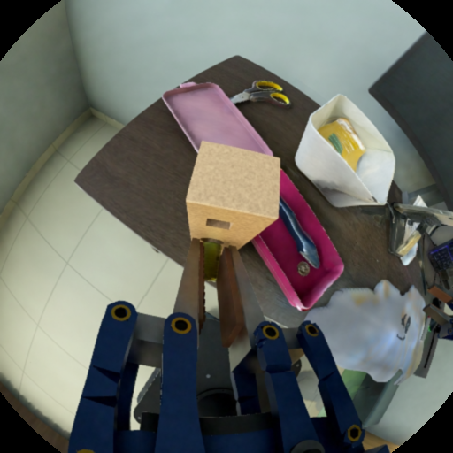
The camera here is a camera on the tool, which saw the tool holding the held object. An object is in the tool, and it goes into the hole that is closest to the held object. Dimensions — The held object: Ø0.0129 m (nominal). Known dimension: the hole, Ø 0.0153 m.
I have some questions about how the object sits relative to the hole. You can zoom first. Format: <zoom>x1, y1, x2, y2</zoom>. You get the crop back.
<zoom>150, 210, 250, 310</zoom>
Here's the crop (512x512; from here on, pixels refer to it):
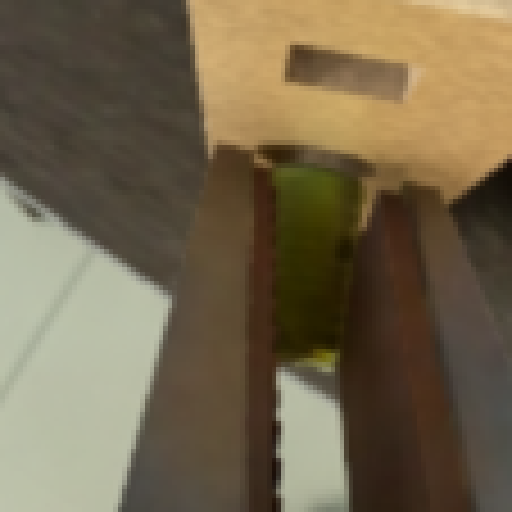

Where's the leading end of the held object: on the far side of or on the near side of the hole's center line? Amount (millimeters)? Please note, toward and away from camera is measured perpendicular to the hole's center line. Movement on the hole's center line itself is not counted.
Can't tell exactly from this view: probably between 2 mm to the near side and 10 mm to the far side. I'd look again from closer, or from another side.

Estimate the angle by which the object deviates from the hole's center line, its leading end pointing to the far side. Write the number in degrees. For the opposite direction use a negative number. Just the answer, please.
+1
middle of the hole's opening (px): [317, 161]
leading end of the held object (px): [315, 175]
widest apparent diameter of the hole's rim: 128 px
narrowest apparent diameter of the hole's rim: 27 px
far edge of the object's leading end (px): [314, 185]
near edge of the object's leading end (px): [317, 163]
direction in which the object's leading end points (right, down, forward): [0.14, -0.94, 0.30]
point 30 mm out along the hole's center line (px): [276, 412]
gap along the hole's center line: 1 mm
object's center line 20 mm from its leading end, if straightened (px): [288, 339]
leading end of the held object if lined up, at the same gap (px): [315, 172]
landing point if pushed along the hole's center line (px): [317, 164]
